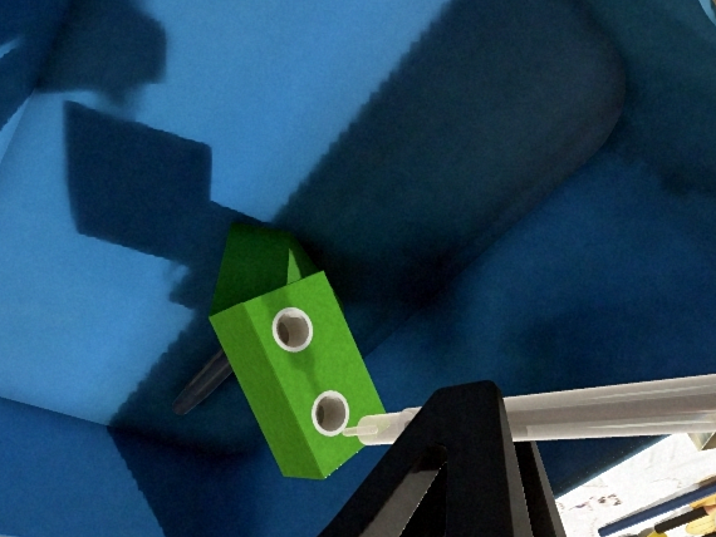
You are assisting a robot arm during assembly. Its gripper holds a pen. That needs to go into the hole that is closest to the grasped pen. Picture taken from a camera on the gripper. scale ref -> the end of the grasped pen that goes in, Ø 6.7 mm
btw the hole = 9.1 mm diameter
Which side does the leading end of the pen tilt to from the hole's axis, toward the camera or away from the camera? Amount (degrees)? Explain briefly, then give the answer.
Leading end at [343, 432]
50 mm back along its center line: [516, 418]
If it were straight, that would be at [505, 427]
The difference has a component of 12.3 px away from the camera
At about 3.2 px/mm, that's 12.3 / 3.2 = 3.8 mm
Its rear end leans asin(3.8 / 50) = 4° that way, so its leading end points toward the camera
So: toward, 4 deg
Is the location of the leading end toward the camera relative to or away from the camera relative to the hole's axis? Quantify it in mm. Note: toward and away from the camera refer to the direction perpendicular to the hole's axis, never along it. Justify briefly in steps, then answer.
Leading end at [343, 432], hole at [331, 413]
Gap along the axis ≈ 2.9 mm
Pushed straight in, it lands at [337, 432]
Its miss has a component of 5.8 px away from the camera
Scale that way ≈ 3.28 px/mm
Offset = 5.8 / 3.28 = 1.8 mm
So: away, 1.8 mm
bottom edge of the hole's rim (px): [331, 431]
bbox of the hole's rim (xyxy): [315, 395, 345, 431]
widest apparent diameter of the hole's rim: 37 px
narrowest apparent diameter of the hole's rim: 30 px
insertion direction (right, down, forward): [-0.70, 0.21, 0.68]
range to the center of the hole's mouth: 13.0 cm
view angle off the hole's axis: 34 deg
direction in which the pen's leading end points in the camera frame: [-0.75, 0.23, 0.62]
